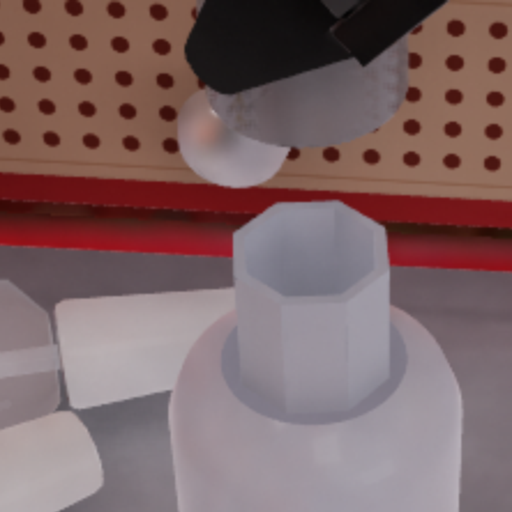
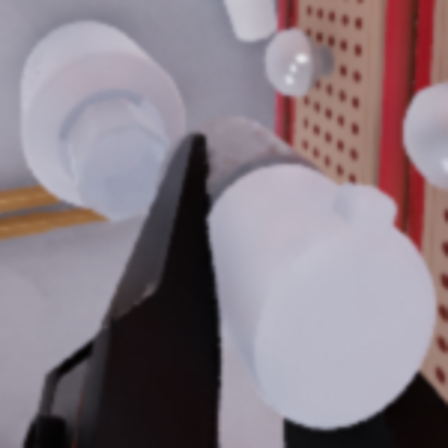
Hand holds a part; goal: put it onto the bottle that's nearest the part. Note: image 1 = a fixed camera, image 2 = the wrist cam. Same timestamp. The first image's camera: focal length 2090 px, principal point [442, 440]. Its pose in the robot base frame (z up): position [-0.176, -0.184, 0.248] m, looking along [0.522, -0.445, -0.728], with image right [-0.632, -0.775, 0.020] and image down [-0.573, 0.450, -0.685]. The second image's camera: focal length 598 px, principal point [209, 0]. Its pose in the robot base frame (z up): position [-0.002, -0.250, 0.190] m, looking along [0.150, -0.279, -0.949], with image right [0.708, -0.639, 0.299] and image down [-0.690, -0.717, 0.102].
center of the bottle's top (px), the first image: [310, 251]
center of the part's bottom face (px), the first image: [307, 88]
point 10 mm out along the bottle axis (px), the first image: [308, 188]
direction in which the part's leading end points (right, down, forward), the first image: [0.00, 0.69, 0.73]
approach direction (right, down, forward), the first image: [-0.02, 0.69, 0.73]
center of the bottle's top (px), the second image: [126, 172]
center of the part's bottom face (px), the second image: [221, 182]
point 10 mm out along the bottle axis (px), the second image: [135, 193]
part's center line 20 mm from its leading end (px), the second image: [264, 231]
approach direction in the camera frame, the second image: [-0.30, -0.10, 0.95]
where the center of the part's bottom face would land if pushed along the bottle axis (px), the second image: [200, 156]
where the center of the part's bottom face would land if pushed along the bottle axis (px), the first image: [310, 172]
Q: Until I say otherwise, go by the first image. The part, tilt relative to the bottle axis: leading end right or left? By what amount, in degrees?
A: 1° right
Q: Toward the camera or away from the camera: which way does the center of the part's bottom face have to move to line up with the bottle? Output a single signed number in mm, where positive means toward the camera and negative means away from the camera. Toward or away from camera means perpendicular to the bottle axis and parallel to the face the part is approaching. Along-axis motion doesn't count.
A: 15.3
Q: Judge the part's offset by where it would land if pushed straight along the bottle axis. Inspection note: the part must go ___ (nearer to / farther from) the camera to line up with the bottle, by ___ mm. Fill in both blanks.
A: Nearer to, 15.3 mm
